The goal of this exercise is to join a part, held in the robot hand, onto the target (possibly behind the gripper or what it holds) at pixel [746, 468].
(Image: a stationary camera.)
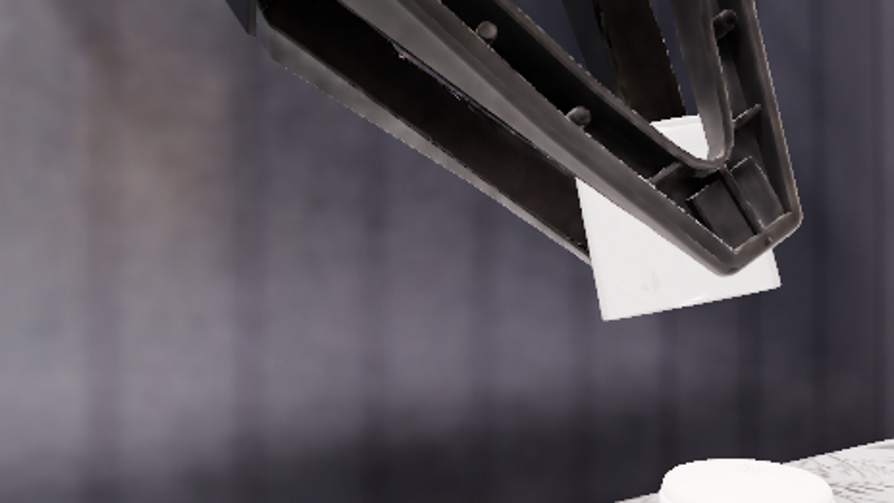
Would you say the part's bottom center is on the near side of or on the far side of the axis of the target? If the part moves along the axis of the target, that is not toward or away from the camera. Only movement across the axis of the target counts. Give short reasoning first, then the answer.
Bottom at (691, 303), target at (746, 468)
Gap along the axis ≈ 21.4 mm
Pushed straight on, it lands at (691, 450)
Its miss has a component of 14.3 px to the far side
Scale that way ≈ 1.82 px/mm
Offset = 14.3 / 1.82 = 7.9 mm
So: Far side

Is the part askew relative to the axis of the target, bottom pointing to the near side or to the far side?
Near side

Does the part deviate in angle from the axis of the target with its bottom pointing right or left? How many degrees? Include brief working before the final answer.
Bottom at (691, 303)
10 mm back along its center line: (675, 236)
If it were straight, that would be at (690, 235)
The difference has a component of 15.1 px left
At about 6.96 px/mm, that's 15.1 / 6.96 = 2.2 mm
Its top leans asin(2.2 / 10) = 13° that way, so its bottom points right
So: 13° right

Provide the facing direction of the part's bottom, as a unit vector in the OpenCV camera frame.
[0.18, 0.97, -0.18]

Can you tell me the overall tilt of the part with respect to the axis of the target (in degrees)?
15
